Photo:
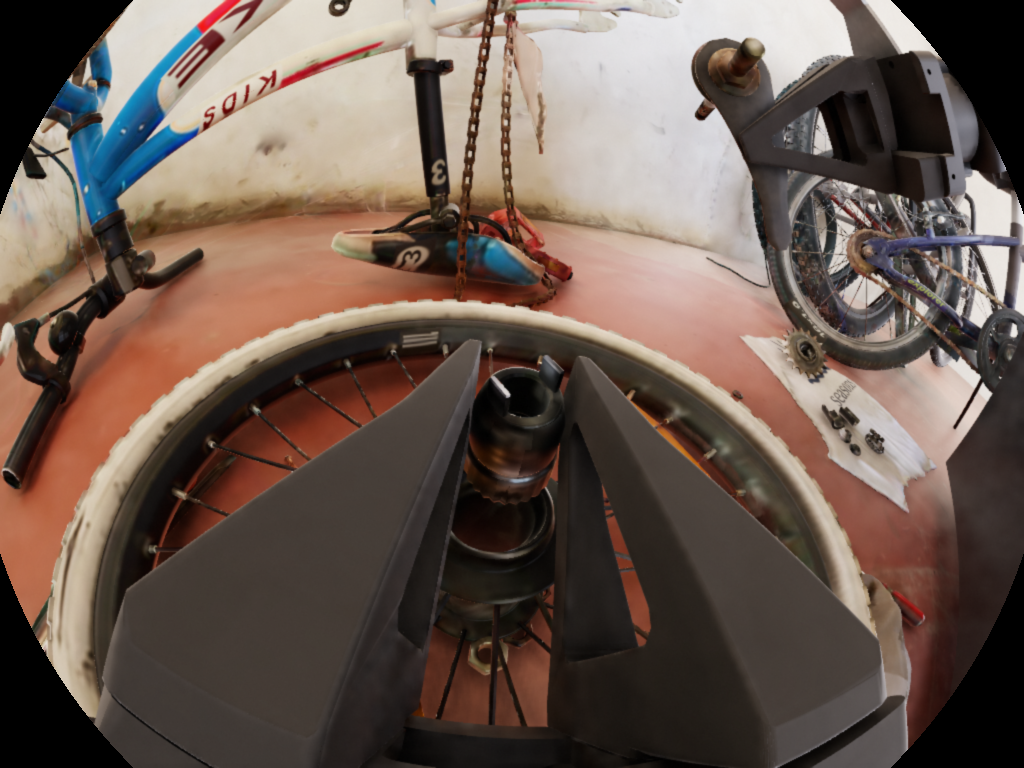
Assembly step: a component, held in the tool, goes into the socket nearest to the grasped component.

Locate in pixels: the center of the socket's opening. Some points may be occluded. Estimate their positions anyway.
x=493, y=502
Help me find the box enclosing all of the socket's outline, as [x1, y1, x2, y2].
[437, 461, 548, 551]
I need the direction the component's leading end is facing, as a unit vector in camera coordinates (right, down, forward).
[-0.13, 0.69, 0.72]
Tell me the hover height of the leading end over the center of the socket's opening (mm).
16.7 mm
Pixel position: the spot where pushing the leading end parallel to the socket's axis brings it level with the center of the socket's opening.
x=498, y=504
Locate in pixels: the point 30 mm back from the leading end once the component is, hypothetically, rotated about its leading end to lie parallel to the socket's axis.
x=525, y=381
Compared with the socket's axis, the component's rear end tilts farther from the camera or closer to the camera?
Closer
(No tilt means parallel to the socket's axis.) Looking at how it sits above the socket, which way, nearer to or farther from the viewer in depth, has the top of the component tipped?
Toward the viewer
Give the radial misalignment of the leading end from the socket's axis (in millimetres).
1.7 mm
